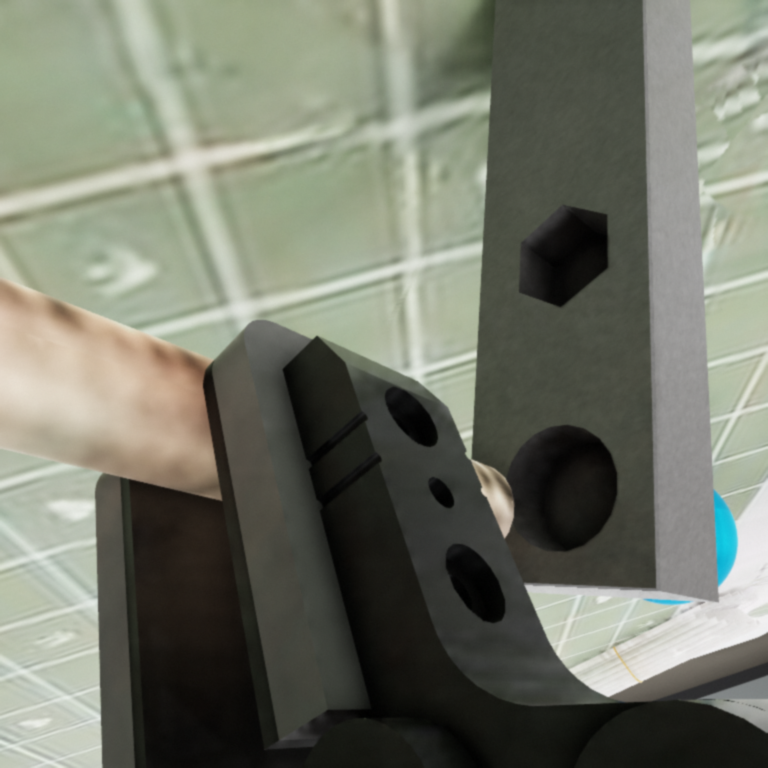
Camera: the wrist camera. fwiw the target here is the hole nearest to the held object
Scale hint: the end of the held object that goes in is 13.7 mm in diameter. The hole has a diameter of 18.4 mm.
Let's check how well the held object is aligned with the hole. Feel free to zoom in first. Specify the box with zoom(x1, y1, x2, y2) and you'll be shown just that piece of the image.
zoom(330, 370, 660, 700)
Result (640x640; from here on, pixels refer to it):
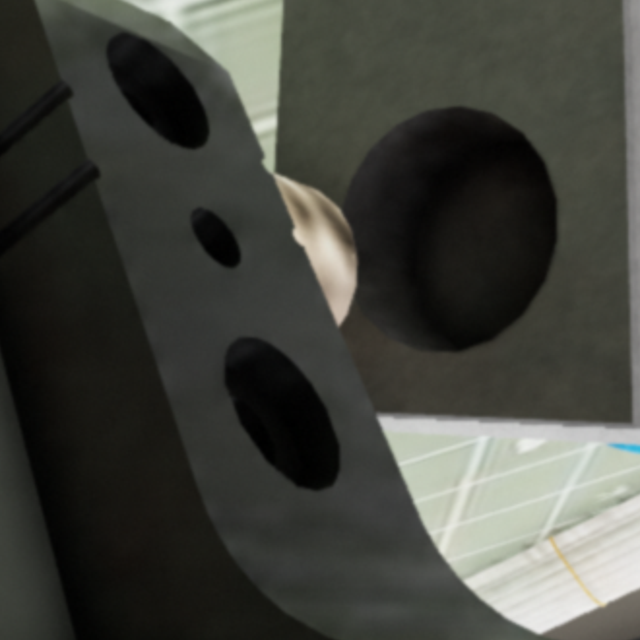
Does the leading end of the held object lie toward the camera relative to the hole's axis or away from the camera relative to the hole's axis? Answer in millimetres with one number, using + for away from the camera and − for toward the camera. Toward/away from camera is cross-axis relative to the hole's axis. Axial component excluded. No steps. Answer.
8.1
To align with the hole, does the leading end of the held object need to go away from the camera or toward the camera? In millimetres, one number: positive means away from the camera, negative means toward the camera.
-8.1
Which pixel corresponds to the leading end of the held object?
(286, 275)
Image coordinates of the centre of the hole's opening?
(441, 226)
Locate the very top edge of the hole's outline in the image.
(473, 107)
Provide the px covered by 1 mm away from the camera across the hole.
11.6
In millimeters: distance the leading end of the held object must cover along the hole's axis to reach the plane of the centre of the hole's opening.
6.1 mm
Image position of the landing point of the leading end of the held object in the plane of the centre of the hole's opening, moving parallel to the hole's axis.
(332, 287)
